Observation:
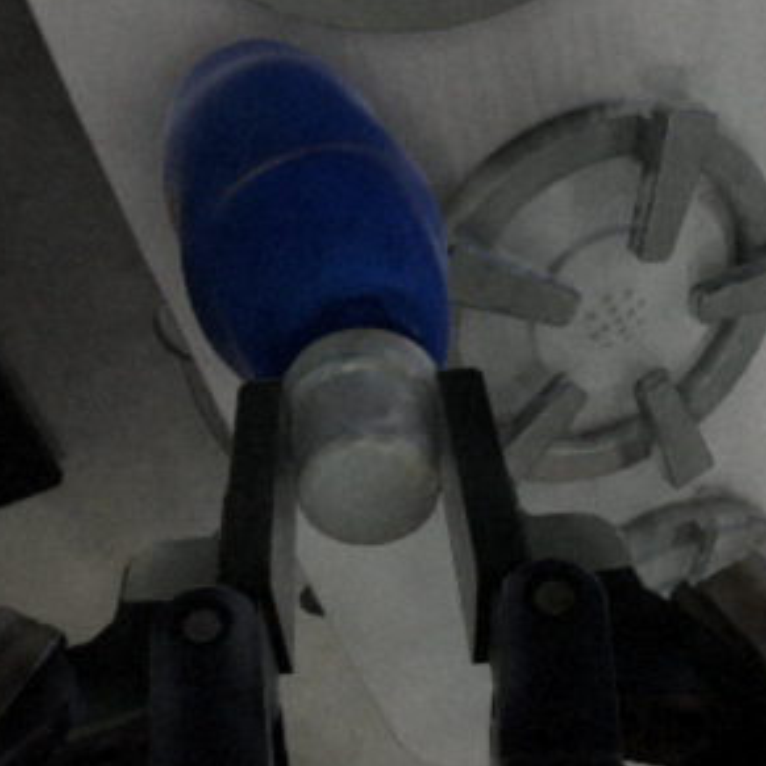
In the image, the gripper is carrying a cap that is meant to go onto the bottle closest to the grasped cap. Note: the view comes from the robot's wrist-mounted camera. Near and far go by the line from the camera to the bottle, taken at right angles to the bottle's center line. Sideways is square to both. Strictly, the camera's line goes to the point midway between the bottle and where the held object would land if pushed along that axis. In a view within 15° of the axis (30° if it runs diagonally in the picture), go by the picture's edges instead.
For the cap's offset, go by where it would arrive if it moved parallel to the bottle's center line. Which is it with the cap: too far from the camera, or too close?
Too close to the camera, 2 mm.

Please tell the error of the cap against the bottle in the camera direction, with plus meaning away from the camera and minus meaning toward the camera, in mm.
-2 mm

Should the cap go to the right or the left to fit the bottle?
It should go to the right.

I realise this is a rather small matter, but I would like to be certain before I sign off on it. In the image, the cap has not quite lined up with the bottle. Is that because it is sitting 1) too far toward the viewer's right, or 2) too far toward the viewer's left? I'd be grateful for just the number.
2

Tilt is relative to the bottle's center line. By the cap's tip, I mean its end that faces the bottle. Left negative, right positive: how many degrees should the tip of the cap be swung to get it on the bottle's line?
-11°
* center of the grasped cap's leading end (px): (362,397)
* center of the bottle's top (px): (369,370)
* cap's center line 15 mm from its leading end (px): (367,457)
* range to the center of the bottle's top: 15.1 cm
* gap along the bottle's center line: 8 mm
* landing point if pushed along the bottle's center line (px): (349,370)
